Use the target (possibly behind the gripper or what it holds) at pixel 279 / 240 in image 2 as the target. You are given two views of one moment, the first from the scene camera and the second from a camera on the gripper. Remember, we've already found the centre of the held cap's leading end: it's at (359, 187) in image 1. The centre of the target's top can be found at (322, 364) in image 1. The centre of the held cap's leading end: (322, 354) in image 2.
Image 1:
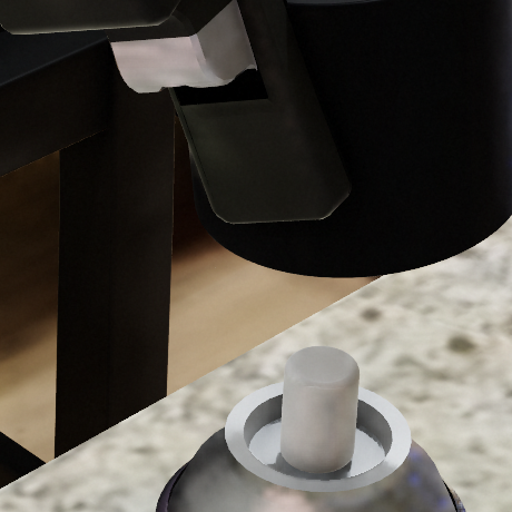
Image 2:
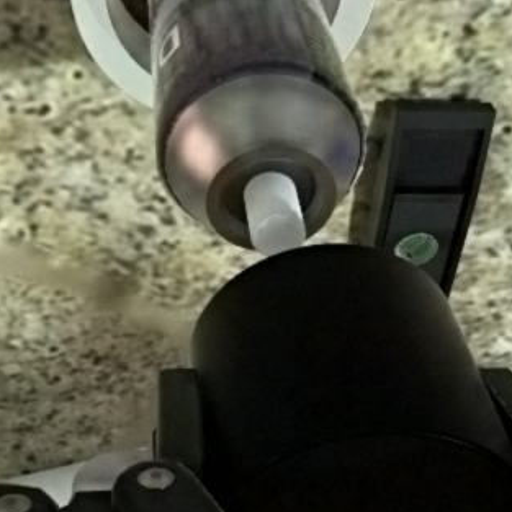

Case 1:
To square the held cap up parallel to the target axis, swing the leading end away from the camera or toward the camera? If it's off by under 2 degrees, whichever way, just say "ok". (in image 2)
toward

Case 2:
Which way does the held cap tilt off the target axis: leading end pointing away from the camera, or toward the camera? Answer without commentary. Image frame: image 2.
away

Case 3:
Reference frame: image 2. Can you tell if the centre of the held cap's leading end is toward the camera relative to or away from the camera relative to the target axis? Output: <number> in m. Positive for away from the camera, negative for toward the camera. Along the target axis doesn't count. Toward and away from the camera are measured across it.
0.0032

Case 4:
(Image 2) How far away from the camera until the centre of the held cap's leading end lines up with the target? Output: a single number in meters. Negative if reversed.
-0.0032

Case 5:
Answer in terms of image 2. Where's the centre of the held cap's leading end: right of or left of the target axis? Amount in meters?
right, 0.0037 m

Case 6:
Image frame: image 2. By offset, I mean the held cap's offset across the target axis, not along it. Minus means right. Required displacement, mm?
3.7 mm
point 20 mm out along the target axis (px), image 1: (329, 260)
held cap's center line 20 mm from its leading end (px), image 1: (350, 76)
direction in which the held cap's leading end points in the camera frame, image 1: [0.09, 0.82, 0.57]
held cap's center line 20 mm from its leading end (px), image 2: (339, 428)
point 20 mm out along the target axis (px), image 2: (292, 303)
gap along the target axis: 0.0321 m
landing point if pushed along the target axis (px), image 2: (298, 247)
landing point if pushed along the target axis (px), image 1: (348, 355)
